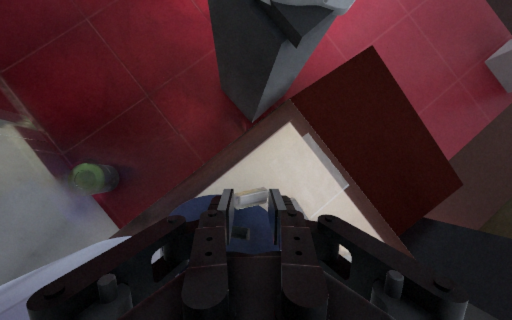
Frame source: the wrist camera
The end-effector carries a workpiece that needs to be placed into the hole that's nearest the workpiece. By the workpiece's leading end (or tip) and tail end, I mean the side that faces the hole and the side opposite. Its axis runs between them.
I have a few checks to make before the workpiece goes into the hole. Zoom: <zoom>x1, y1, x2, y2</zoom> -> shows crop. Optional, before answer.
<zoom>160, 130, 300, 270</zoom>
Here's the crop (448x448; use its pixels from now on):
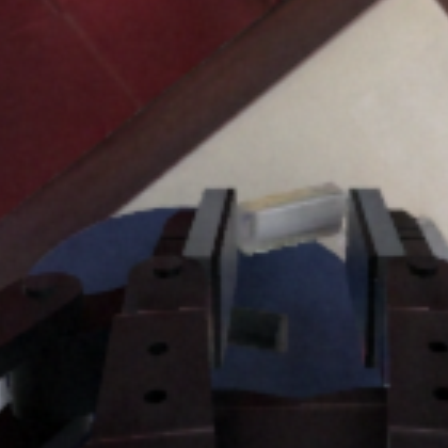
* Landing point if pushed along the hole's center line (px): (275, 297)

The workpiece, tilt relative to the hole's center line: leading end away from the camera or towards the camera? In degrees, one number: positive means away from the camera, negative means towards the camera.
-5

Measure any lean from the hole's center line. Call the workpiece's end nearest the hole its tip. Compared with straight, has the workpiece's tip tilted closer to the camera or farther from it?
Closer to the camera.
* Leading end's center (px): (289, 240)
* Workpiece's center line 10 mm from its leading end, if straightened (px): (298, 205)
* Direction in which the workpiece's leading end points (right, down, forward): [-0.04, 0.93, 0.35]

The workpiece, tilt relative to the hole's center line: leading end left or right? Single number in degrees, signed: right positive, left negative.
+10

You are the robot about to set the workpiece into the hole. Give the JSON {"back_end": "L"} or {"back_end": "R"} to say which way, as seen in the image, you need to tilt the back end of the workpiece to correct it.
{"back_end": "R"}
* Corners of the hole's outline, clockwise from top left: (148, 294), (281, 315), (279, 350), (138, 329)

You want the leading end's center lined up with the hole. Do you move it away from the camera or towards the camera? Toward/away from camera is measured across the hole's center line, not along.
Towards

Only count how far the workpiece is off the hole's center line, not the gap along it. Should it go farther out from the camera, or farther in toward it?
Farther in toward the camera, 12.1 mm.

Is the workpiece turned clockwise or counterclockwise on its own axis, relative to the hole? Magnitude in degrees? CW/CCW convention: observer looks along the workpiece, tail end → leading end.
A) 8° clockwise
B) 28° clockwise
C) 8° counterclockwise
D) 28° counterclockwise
D
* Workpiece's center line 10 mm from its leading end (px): (290, 202)
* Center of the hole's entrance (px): (212, 321)

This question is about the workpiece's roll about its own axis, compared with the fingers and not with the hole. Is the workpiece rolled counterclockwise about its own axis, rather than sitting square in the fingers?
Yes
